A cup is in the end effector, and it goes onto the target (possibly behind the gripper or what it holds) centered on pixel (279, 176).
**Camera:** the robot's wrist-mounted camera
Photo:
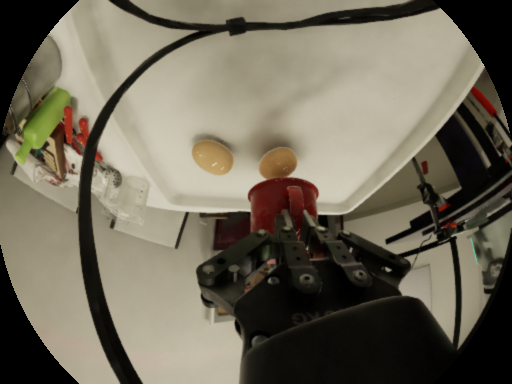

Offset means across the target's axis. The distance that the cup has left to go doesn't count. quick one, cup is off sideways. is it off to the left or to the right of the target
to the right
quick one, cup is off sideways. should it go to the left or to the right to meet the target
to the left
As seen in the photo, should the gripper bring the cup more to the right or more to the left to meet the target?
It should bring it more to the left.
